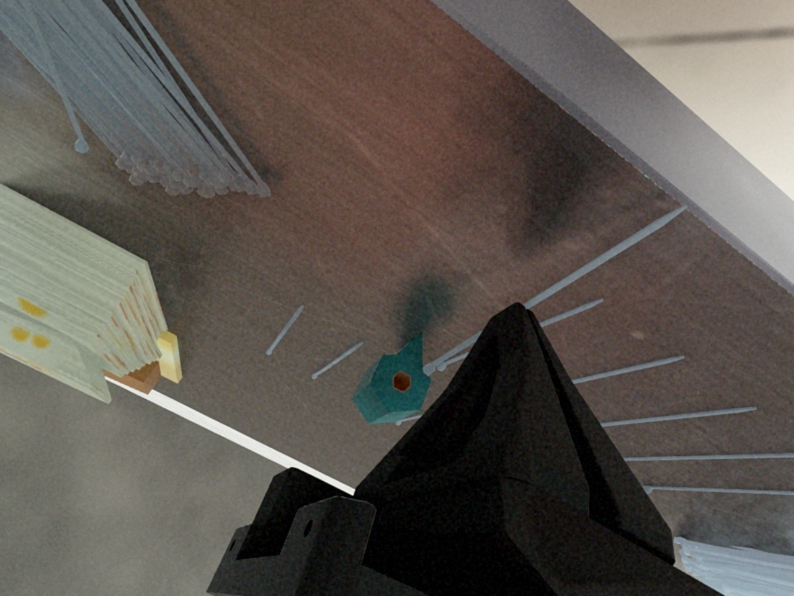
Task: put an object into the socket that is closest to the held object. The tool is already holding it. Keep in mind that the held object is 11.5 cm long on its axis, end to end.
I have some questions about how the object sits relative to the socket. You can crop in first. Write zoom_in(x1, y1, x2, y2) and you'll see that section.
zoom_in(370, 320, 480, 430)
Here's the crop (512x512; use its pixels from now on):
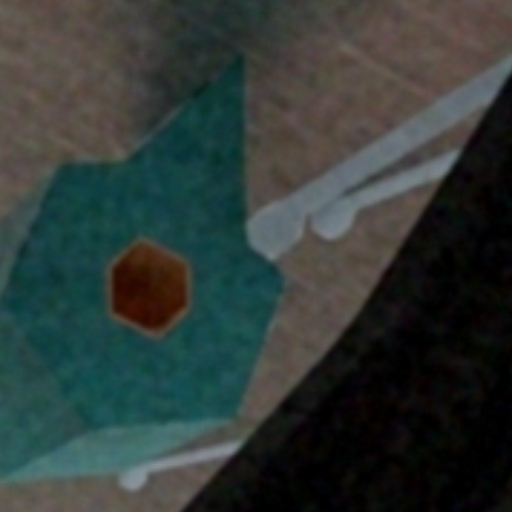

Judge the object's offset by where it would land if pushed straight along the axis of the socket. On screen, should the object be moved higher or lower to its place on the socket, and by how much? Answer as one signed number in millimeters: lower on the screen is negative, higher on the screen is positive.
+0.7 mm

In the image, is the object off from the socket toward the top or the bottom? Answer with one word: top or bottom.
bottom

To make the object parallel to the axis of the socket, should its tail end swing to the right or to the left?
left

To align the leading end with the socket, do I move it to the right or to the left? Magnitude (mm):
2.6 mm left

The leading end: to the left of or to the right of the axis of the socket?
right

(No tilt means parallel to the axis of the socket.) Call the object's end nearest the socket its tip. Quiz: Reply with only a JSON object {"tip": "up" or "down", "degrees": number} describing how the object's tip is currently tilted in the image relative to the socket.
{"tip": "down", "degrees": 8}

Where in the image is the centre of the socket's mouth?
(149, 287)

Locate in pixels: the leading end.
(257, 240)

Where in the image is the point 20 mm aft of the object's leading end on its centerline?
(388, 159)

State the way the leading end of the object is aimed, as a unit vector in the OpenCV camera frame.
[-0.52, 0.48, 0.71]

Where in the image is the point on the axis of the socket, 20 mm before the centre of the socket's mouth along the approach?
(217, 240)

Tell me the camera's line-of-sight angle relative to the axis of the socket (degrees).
24

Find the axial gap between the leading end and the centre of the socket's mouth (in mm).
23.7

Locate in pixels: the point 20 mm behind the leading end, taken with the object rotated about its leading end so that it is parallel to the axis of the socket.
(345, 182)

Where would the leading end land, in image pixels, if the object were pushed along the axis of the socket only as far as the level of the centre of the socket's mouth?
(172, 296)
